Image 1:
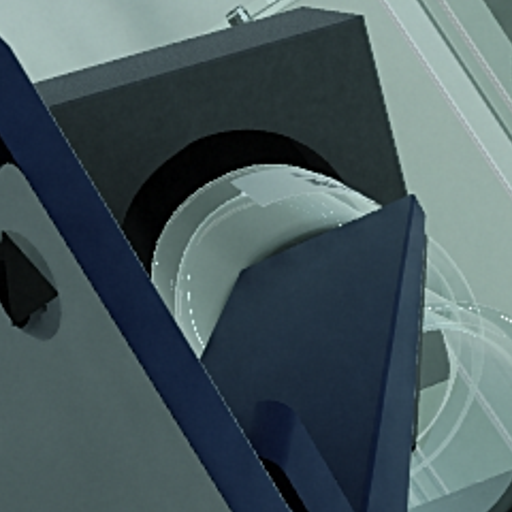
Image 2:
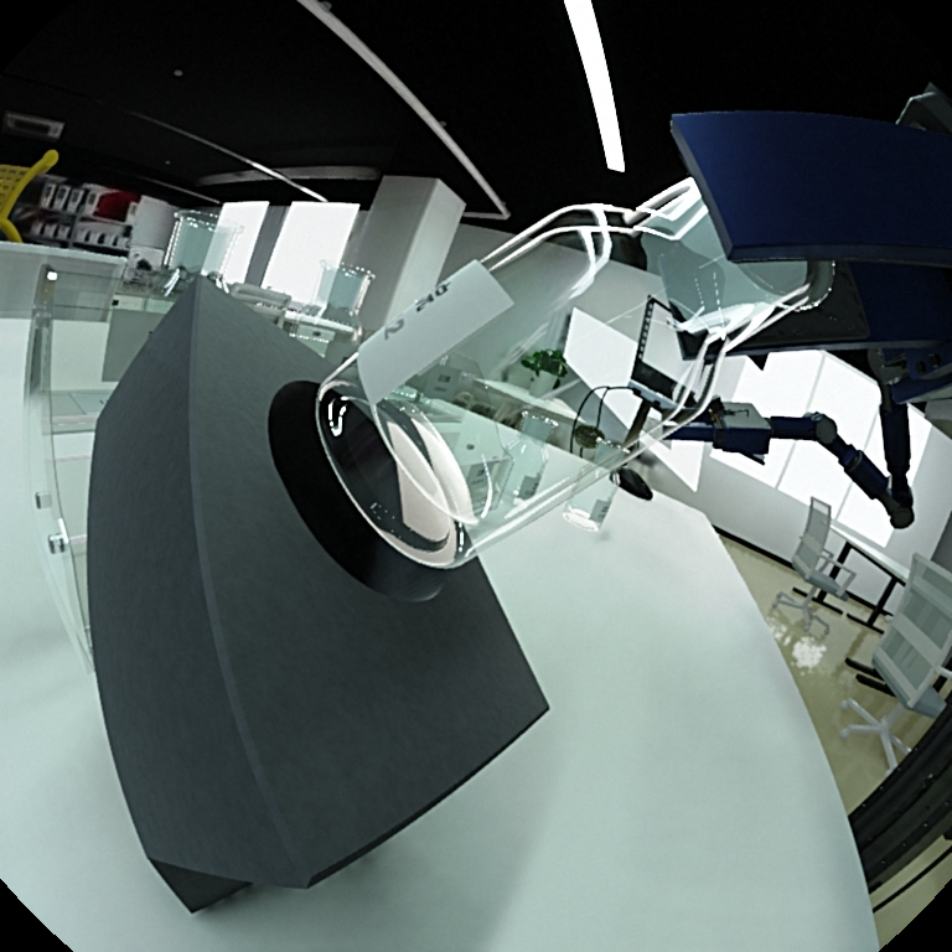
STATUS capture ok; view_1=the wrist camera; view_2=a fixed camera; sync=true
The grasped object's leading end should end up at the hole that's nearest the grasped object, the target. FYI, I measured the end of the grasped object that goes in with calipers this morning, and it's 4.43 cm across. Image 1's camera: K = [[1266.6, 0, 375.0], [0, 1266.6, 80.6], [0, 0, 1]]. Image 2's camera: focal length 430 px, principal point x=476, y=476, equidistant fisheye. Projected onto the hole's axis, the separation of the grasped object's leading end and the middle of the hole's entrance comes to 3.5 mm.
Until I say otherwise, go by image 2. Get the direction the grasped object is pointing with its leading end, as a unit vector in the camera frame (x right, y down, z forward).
[-0.82, 0.53, 0.23]
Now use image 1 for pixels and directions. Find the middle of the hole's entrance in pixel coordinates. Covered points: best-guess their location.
x=242, y=253
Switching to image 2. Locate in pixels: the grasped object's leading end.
x=393, y=470
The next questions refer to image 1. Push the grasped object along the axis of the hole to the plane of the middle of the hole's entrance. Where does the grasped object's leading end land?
x=260, y=271
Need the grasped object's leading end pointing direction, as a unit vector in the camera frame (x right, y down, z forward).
[-0.32, -0.09, 0.94]
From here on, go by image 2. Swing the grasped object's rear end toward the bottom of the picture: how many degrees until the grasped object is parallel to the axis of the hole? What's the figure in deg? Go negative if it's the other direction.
0
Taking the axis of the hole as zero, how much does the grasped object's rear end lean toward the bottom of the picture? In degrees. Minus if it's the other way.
0
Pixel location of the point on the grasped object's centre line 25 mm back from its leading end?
x=501, y=396
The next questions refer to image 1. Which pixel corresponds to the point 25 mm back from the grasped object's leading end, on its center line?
x=299, y=310
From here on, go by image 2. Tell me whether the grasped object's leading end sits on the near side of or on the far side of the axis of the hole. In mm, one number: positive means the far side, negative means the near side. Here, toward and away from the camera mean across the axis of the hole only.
+5.0
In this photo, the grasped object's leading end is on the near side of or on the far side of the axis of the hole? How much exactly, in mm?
5.0 mm to the far side
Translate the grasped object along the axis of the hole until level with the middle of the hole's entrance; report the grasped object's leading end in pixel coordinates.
x=379, y=480
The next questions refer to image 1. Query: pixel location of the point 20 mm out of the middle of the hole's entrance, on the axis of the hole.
x=268, y=278
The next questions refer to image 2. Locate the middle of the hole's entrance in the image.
x=368, y=484
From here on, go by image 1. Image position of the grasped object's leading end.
x=264, y=275
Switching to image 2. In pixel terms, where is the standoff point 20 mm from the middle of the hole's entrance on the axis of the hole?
x=456, y=423
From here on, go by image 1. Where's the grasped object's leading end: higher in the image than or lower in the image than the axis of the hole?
Lower
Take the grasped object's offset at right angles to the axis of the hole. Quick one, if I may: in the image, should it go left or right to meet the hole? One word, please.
left
